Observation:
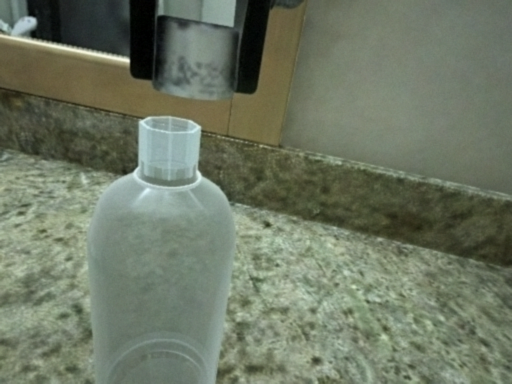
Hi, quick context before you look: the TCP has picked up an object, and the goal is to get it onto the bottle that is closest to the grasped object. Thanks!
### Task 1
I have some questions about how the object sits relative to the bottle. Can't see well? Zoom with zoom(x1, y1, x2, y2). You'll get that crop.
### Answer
zoom(70, 20, 260, 210)
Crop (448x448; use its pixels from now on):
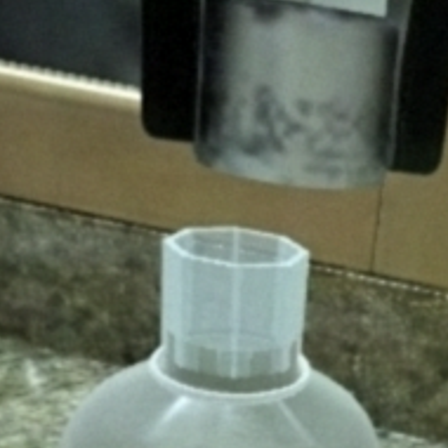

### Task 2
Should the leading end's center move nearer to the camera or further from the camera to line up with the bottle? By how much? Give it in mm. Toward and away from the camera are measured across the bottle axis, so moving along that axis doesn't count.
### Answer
further, 7.2 mm

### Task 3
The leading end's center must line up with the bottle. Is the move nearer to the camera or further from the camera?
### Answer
further

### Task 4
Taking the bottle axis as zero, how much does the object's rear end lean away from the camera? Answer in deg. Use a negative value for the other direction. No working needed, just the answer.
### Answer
1
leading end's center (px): (290, 166)
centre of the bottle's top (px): (237, 245)
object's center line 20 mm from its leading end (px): (302, 20)
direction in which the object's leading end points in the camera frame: [-0.16, 0.90, 0.41]

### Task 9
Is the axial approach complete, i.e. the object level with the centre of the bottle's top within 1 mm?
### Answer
no
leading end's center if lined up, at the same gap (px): (242, 151)
